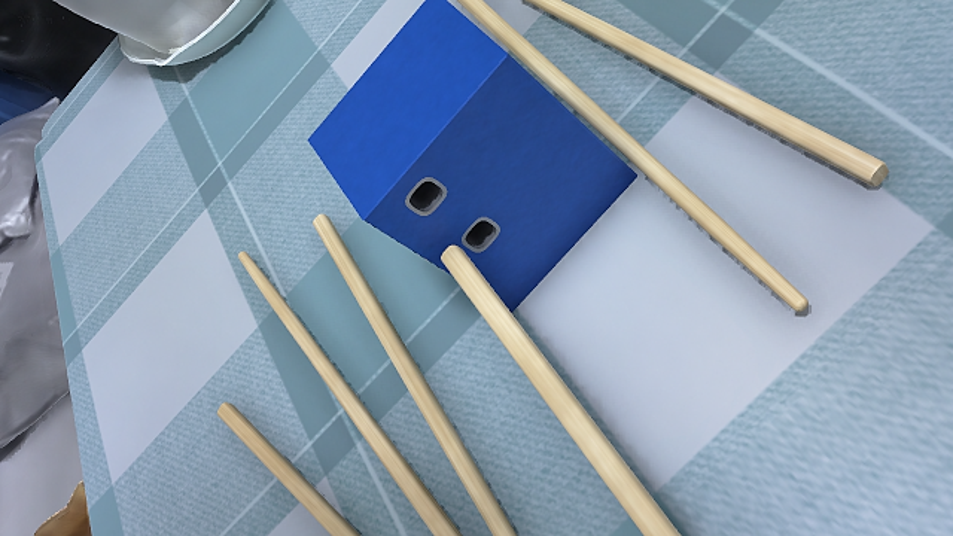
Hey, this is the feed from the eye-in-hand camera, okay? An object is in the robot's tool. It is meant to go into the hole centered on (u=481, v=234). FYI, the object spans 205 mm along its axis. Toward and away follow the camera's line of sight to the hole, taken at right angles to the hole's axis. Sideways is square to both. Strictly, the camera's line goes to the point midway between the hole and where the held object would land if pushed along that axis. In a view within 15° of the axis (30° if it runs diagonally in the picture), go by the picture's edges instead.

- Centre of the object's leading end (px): [451, 253]
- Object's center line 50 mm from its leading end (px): [554, 391]
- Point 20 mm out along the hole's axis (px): [519, 281]
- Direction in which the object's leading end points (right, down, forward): [-0.44, -0.57, 0.70]
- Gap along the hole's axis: 2.7 mm
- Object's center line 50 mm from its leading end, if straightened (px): [555, 388]
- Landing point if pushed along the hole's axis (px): [446, 247]

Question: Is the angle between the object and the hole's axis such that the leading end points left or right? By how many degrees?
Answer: Right, 0.6°

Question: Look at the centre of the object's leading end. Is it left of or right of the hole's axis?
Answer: Left

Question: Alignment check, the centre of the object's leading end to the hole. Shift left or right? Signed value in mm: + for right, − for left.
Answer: +8.4
